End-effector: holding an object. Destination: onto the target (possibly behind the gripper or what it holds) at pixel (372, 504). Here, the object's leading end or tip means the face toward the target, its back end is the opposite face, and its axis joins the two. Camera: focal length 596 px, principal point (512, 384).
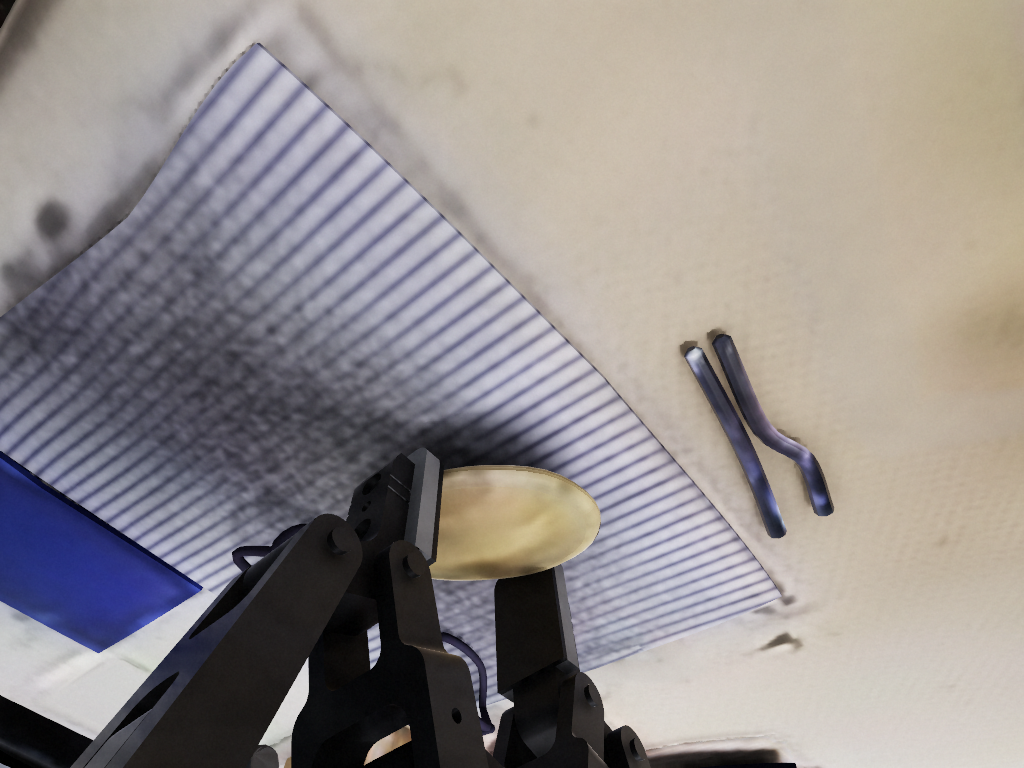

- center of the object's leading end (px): (477, 519)
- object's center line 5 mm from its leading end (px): (473, 533)
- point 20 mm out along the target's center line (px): (352, 554)
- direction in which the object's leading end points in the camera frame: [0.18, -0.66, 0.73]
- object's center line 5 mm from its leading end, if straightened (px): (474, 532)
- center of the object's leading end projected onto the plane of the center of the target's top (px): (481, 493)
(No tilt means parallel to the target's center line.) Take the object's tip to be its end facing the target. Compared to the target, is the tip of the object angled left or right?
Right.
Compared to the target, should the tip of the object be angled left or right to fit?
Left.
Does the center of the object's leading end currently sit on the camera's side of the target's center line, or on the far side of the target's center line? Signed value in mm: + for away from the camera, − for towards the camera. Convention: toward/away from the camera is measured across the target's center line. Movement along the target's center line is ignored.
-18
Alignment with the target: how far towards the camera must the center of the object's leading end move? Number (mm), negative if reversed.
-18
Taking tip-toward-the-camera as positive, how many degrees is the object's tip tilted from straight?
9 degrees
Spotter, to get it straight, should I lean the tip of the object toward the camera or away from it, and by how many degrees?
Away from the camera, 9°
